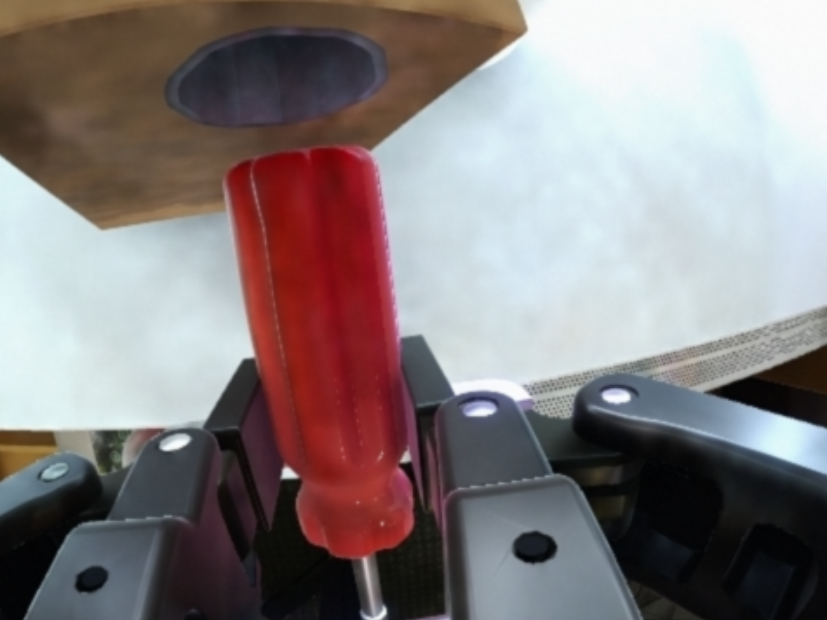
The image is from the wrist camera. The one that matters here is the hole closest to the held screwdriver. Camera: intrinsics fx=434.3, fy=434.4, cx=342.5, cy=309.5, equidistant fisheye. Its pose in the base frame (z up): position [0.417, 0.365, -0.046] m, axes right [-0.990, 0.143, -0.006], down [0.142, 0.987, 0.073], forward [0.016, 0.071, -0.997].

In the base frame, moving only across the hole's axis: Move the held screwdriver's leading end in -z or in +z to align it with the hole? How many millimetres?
14 mm +z
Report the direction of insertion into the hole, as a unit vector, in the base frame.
[0.00, -1.00, 0.00]
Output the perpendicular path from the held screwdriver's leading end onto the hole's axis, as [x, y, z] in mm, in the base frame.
[0.8, 0.0, 14.3]
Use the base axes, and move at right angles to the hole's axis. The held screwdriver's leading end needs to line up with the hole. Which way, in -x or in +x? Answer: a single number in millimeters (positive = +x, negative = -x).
1
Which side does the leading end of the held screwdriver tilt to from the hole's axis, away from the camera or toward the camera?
Toward
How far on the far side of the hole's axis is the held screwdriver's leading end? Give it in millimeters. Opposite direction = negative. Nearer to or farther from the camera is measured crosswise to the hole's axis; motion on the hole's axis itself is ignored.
14
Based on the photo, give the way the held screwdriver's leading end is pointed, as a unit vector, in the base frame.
[0.00, -0.98, 0.19]
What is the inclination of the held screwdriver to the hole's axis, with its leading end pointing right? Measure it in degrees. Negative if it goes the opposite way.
-1
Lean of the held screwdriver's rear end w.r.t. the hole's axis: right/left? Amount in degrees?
1° right
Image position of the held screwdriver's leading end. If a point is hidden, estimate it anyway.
(297, 153)
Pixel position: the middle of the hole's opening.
(277, 87)
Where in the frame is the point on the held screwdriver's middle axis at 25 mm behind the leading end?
(316, 281)
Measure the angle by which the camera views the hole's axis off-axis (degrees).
64
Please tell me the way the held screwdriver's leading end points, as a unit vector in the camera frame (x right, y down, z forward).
[-0.14, -0.96, -0.26]
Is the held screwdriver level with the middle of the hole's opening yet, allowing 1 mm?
No
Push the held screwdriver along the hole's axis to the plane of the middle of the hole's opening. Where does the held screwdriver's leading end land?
(292, 116)
